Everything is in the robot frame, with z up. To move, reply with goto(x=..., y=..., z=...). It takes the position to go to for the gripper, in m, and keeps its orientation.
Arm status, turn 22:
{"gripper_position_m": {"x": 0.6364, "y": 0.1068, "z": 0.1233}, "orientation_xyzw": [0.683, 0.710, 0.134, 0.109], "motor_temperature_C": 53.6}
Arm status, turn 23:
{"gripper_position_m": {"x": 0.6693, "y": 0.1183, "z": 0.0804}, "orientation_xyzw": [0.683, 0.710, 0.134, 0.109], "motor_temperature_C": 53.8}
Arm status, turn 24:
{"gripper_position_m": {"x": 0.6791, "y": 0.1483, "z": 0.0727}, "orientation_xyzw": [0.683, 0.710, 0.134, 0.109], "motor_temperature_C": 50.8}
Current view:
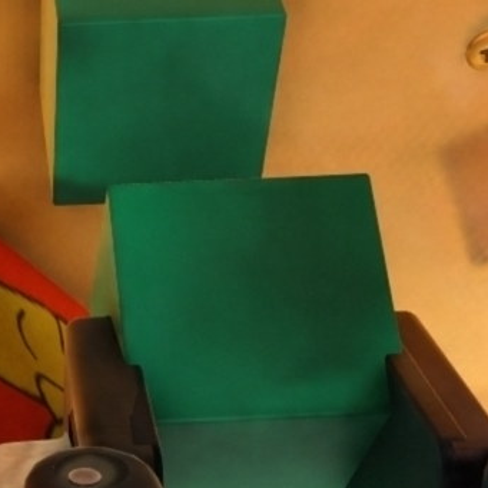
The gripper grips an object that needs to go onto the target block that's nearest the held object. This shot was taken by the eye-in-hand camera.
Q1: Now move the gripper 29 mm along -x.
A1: goto(x=0.6501, y=0.1483, z=0.0727)
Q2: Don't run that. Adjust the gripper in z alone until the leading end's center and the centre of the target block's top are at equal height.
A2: goto(x=0.6791, y=0.1483, z=0.0444)
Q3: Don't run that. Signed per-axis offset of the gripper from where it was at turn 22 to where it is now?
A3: {"x": 0.0427, "y": 0.0415, "z": -0.0506}
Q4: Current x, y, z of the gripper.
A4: {"x": 0.6791, "y": 0.1483, "z": 0.0727}
